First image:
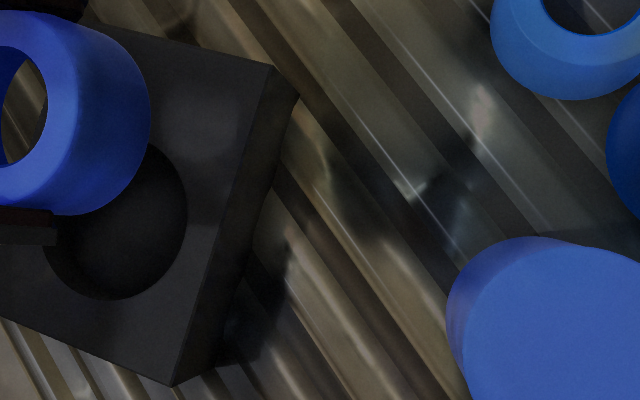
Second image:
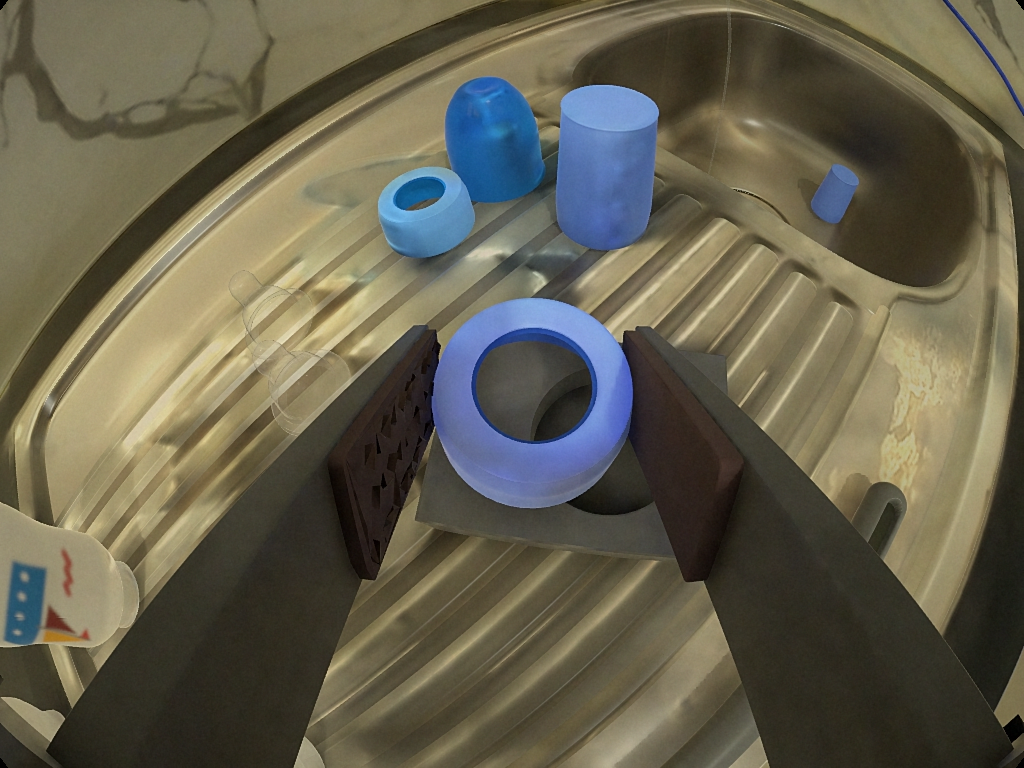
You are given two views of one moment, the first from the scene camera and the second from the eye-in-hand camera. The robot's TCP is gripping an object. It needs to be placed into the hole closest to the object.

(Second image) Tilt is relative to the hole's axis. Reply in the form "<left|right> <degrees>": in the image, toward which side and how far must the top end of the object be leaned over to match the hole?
left 6
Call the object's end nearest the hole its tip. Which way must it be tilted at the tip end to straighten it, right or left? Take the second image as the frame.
right
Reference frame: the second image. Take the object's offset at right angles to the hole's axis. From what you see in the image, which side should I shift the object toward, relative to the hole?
The right
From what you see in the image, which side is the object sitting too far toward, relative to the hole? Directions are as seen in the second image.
The left
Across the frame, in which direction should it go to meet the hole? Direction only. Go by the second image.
right
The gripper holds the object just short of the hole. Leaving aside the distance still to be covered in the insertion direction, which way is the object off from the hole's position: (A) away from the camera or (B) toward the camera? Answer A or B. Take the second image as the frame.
B
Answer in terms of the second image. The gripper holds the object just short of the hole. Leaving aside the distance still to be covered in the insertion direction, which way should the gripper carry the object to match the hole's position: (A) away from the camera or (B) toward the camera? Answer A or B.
A
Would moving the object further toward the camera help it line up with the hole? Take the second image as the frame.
No
